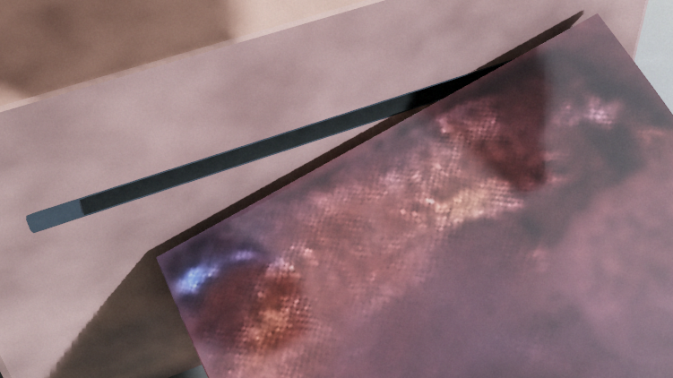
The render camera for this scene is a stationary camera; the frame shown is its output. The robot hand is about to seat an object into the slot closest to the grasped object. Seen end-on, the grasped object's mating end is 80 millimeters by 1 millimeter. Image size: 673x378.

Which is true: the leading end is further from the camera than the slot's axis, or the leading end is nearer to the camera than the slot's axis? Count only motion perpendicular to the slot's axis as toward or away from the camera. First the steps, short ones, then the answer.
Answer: Leading end at (380, 133), slot at (343, 122)
Gap along the axis ≈ 2.3 mm
Pushed straight in, it lands at (374, 123)
Its miss has a component of 16.4 px further from the camera
Scale that way ≈ 3.92 px/mm
Offset = 16.4 / 3.92 = 4.2 mm
So: Further
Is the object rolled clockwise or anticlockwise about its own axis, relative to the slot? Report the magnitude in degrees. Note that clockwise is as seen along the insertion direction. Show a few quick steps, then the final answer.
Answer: Across its leading end, its midline runs from (156, 258) to (596, 13)
Matched to the slot, that would run from (132, 215) to (596, 62)
So it's rolled about 17° anticlockwise
So: Anticlockwise, 17°
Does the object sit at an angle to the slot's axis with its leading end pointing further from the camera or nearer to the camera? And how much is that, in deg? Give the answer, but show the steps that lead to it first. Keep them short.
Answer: If it were straight, the object would be seen about 53° from end-on
It's seen about 52° from end-on
Its rear end leans 53 - 52 = 1° nearer to the camera, so its leading end points further from the camera
So: Further, 1°
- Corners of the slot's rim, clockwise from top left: (77, 200), (572, 41), (569, 56), (83, 215)
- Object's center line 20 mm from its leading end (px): (434, 226)
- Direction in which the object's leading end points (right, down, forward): [-0.41, -0.65, 0.64]
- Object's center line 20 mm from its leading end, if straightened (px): (434, 226)
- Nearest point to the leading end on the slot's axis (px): (349, 132)
